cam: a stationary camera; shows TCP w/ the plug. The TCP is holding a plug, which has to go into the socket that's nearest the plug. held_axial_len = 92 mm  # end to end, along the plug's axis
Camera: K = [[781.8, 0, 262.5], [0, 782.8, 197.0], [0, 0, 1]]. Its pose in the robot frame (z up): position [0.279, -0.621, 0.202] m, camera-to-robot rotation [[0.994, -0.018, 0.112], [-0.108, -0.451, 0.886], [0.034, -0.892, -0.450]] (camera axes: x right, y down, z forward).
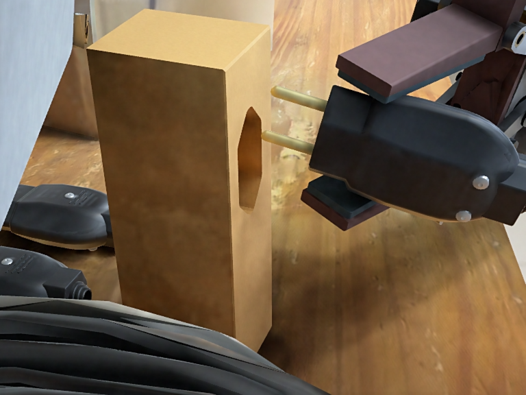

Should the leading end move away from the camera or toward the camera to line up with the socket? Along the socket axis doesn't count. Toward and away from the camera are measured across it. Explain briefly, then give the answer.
Leading end at (266, 112), socket at (250, 162)
Gap along the axis ≈ 4.6 mm
Pushed straight in, it lands at (253, 110)
Its miss has a component of 6.4 px toward the camera
Scale that way ≈ 1.01 px/mm
Offset = 6.4 / 1.01 = 6.3 mm
So: away
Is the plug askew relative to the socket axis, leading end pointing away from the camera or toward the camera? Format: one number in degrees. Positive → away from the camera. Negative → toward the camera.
-13
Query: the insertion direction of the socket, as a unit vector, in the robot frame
[-0.89, 0.46, 0.00]
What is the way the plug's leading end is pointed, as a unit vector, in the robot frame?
[-0.93, 0.30, 0.20]
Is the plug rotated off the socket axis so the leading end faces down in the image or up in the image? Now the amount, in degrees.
up, 7°
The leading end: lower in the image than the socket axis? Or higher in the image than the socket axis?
higher
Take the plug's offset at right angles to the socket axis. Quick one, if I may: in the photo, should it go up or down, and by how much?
Down, 17.4 mm
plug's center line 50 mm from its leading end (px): (413, 157)
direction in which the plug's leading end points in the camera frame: [-0.95, -0.30, 0.07]
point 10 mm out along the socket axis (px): (278, 168)
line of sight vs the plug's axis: 84°
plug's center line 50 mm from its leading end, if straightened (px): (417, 138)
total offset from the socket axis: 18.5 mm
